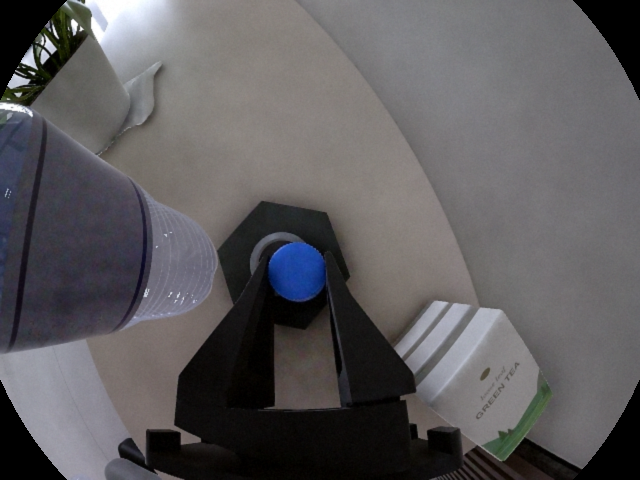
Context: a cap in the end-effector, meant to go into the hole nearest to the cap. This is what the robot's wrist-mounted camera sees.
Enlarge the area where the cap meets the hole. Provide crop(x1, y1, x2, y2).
crop(230, 190, 380, 340)
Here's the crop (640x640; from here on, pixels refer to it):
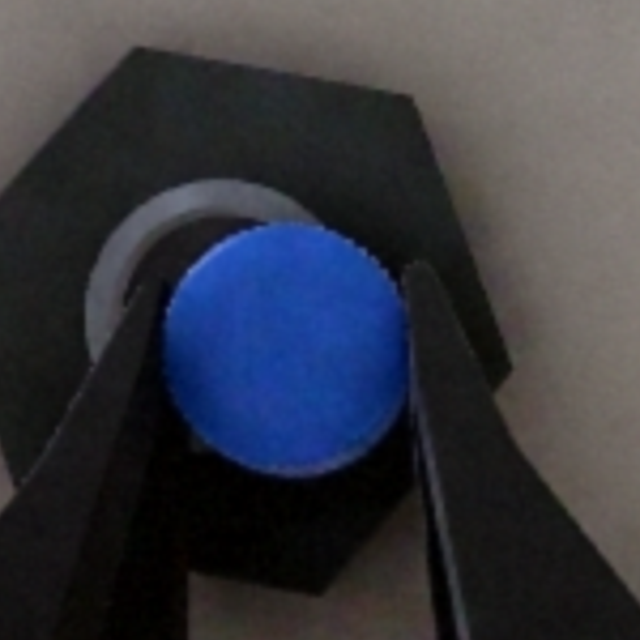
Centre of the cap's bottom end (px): (293, 358)
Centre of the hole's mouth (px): (219, 315)
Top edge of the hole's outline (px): (221, 205)
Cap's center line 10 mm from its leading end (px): (285, 345)
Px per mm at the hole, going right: 7.3
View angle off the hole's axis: 7°
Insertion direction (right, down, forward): [-0.06, 0.16, 0.98]
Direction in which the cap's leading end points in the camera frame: [0.01, 0.29, 0.96]
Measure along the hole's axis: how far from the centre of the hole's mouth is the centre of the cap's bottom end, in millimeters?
Can't tell exactly from nearly end-on: probably 4 to 19 mm. A side view would help.
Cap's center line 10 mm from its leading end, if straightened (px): (291, 356)
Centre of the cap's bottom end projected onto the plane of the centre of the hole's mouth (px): (296, 360)
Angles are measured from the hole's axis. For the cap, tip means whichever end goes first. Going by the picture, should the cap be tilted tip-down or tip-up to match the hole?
tip-up
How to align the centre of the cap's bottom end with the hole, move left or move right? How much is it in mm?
10.5 mm left
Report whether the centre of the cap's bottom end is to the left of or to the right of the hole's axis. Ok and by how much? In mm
10.5 mm right
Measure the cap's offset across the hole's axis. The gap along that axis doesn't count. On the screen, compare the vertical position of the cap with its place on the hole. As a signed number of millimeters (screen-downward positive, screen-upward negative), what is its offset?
+5.9 mm
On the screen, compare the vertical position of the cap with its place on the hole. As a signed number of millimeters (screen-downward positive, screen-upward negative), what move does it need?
-5.9 mm
